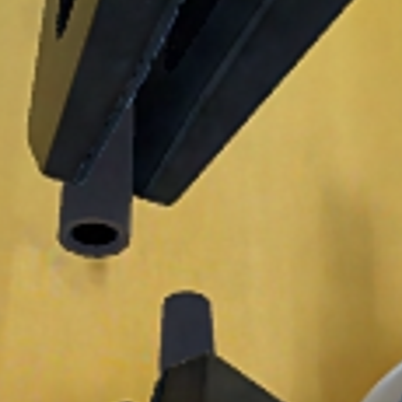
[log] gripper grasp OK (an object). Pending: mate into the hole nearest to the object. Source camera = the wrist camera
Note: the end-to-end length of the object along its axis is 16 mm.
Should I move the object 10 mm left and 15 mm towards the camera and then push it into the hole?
No. That move goes the wrong way. Swing the object's rear end 5° away from the camera, pivoting on its leading end. Shift the object 10 mm left and 15 mm away from the camera. Then slide it straight in.
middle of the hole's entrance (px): (94, 237)
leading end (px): (186, 304)
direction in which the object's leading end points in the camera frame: [0.01, -0.70, 0.72]
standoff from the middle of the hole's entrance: 16 mm
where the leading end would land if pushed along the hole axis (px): (188, 163)
